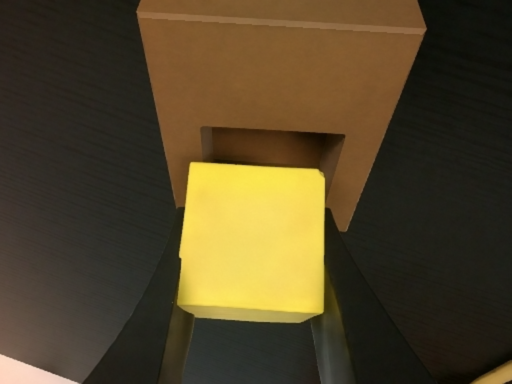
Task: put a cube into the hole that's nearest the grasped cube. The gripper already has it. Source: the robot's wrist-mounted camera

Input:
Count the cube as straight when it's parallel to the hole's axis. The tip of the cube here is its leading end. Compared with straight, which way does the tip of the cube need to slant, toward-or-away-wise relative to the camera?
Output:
Away from the camera
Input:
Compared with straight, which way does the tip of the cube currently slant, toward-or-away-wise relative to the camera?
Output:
Toward the camera
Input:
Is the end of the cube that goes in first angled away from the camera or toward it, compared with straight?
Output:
toward
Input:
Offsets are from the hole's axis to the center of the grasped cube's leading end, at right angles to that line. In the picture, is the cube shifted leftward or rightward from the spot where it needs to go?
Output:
It's shifted leftward.
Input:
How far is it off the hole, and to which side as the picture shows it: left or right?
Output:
3.7 mm to the left
